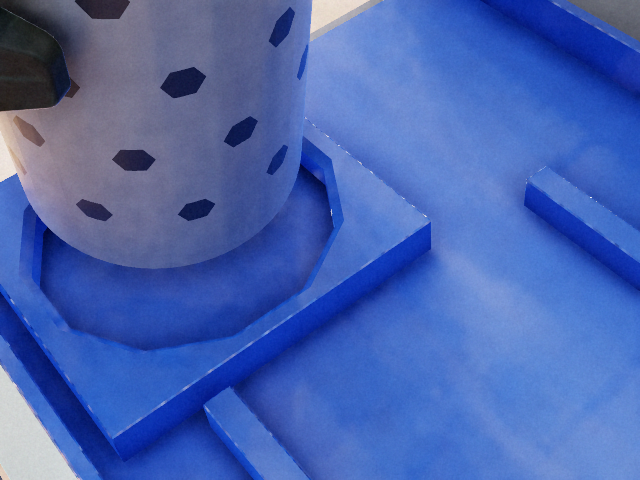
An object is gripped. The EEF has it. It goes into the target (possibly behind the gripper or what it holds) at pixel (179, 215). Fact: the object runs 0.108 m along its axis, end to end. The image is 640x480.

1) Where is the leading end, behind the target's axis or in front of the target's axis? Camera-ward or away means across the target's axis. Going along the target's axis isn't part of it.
behind
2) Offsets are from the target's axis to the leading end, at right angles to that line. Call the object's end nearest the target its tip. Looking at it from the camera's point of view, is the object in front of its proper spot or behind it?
behind
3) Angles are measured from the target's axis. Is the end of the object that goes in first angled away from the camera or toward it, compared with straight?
away
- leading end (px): (161, 144)
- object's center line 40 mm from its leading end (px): (141, 12)
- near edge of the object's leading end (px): (195, 264)
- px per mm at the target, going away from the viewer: 3.5
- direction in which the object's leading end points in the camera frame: [-0.06, 0.48, 0.88]
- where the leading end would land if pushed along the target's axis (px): (170, 174)
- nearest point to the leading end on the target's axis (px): (170, 185)
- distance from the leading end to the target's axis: 12.3 mm
